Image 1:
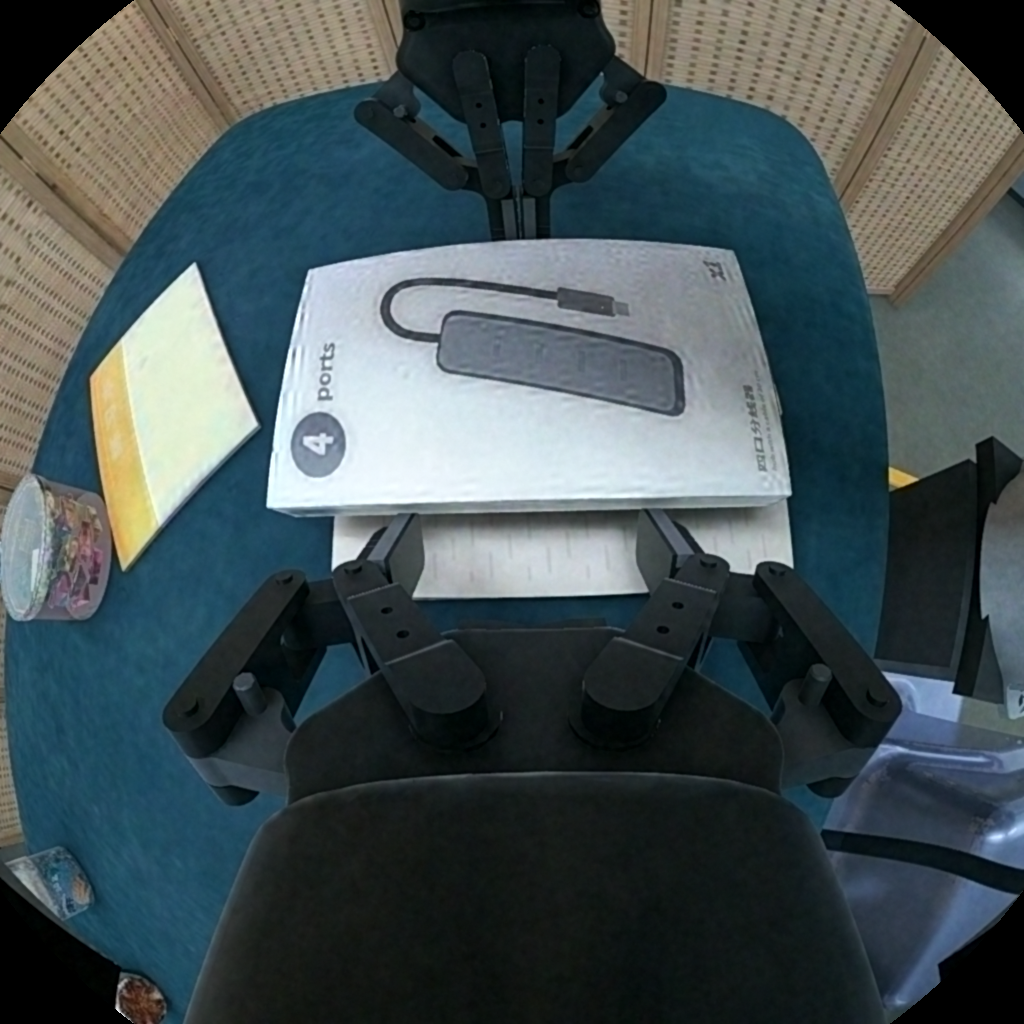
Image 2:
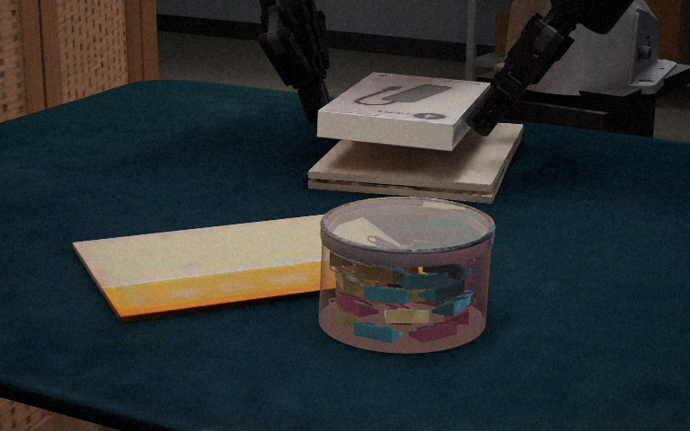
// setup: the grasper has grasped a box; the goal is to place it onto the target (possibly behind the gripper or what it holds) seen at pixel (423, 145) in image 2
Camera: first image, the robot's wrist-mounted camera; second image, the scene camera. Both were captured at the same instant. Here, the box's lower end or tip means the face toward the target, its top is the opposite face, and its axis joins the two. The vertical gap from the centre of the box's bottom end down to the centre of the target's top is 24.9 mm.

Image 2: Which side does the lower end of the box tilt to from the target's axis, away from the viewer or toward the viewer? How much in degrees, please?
toward, 1°

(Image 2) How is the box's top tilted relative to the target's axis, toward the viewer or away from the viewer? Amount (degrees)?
away, 1°

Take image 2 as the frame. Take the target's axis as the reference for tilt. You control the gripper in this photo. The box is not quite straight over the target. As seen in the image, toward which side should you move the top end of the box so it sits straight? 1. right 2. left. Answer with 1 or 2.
2

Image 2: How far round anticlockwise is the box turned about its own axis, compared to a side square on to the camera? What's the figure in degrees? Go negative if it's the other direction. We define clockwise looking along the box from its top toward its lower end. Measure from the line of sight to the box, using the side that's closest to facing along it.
-11

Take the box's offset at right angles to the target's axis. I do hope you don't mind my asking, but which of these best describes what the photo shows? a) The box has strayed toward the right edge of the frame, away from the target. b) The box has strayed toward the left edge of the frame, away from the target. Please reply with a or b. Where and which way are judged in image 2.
b

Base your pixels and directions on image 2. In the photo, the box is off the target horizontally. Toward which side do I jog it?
The right side

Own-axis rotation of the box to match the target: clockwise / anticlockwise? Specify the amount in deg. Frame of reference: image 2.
0°

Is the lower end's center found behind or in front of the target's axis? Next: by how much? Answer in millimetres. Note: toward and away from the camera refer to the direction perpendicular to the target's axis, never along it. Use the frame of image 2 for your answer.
in front, 9 mm

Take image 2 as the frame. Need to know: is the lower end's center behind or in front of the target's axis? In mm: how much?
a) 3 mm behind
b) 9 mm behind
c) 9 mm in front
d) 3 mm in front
c
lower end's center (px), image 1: (530, 375)
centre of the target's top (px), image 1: (559, 423)
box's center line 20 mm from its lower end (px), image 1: (528, 349)
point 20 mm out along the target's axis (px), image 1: (560, 404)
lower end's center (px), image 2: (408, 120)
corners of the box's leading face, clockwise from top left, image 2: (315, 137), (373, 93), (489, 105), (451, 151)
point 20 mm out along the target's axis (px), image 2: (424, 123)
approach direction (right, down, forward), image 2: [-0.01, 0.95, 0.30]
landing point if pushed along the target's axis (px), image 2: (408, 148)
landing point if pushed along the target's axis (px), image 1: (533, 401)

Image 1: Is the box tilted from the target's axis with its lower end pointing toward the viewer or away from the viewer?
away

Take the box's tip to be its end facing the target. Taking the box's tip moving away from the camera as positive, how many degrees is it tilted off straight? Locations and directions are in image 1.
2°
